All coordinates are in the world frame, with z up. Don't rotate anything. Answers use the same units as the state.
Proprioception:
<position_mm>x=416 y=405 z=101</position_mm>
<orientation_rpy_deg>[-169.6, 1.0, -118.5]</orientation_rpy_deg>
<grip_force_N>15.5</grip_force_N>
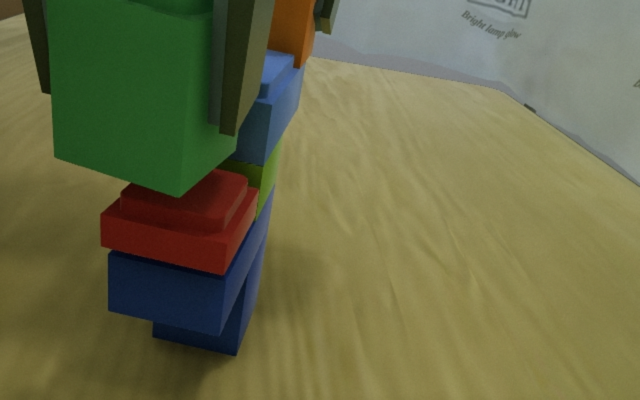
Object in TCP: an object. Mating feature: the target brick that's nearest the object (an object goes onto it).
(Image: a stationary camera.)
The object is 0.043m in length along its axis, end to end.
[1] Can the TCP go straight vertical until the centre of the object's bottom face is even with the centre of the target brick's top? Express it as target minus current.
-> x=0 y=0 z=-7
